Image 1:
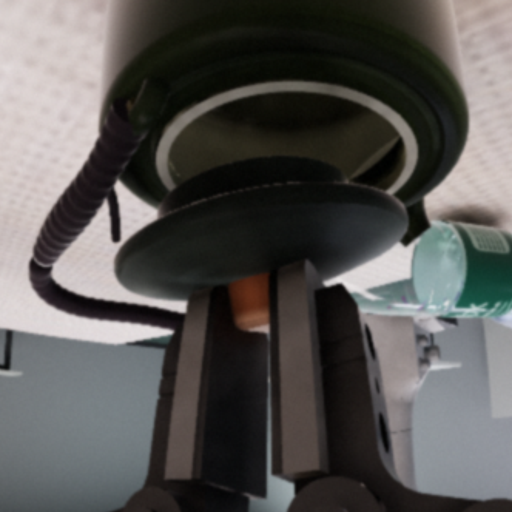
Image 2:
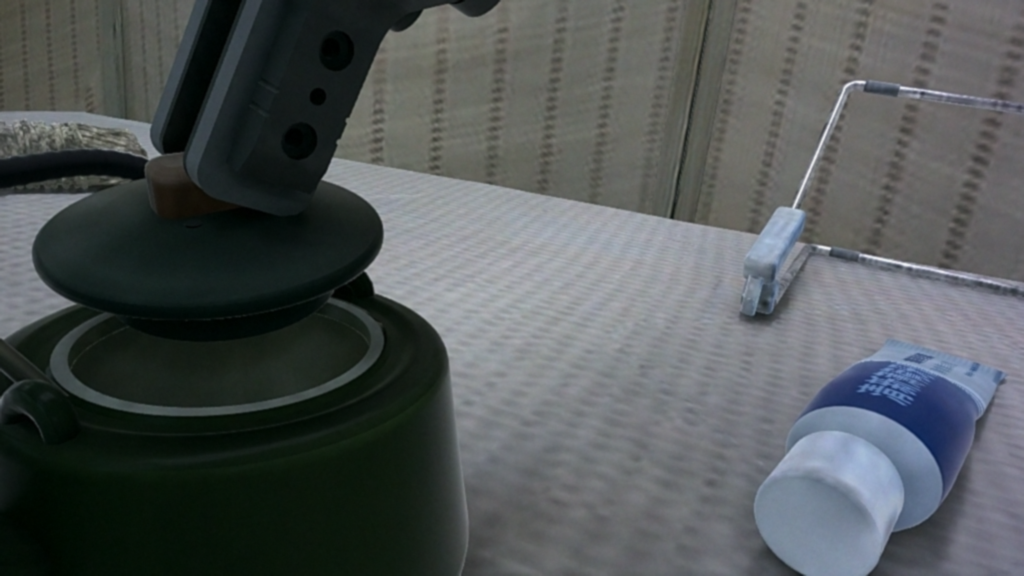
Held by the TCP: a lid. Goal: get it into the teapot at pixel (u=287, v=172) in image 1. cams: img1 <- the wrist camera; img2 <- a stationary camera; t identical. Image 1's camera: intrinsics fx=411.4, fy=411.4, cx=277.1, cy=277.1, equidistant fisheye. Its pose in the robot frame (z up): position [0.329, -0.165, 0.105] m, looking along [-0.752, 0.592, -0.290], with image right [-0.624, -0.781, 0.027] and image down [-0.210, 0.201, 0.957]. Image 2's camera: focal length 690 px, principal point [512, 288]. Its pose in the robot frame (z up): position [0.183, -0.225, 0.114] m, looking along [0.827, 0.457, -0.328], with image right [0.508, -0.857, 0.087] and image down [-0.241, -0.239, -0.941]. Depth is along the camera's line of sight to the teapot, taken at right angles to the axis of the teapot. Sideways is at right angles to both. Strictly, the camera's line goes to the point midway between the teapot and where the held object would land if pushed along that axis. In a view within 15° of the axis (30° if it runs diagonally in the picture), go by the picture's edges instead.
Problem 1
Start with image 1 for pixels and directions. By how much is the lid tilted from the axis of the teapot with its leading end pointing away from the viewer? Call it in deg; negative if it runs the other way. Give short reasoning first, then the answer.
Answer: Leading end at [253, 206]
10 mm back along its center line: [261, 248]
If it were straight, that would be at [254, 248]
The difference has a component of 0.9 px away from the viewer
At about 1.71 px/mm, that's 0.9 / 1.71 = 0.5 mm
Its rear end leans asin(0.5 / 10) = 3° that way, so its leading end points toward the viewer
Answer: -3

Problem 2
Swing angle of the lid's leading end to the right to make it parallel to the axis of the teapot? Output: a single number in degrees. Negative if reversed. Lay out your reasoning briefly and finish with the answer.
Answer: Leading end at [253, 206]
10 mm back along its center line: [261, 248]
If it were straight, that would be at [254, 248]
The difference has a component of 7.7 px to the right
At about 4.77 px/mm, that's 7.7 / 4.77 = 1.6 mm
Its rear end leans asin(1.6 / 10) = 9° that way, so its leading end points to the left
Answer: 9
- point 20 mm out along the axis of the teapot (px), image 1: [291, 255]
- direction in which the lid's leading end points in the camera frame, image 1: [-0.19, -0.95, 0.23]
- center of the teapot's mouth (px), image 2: [230, 338]
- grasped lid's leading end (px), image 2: [228, 284]
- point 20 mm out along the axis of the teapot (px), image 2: [225, 239]
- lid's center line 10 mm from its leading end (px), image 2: [223, 239]
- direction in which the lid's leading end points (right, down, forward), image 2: [-0.09, 0.87, 0.48]
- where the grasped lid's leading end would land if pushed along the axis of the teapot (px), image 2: [230, 323]
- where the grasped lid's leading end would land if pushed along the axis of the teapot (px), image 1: [253, 173]

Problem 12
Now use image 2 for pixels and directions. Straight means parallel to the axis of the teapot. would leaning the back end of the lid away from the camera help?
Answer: yes
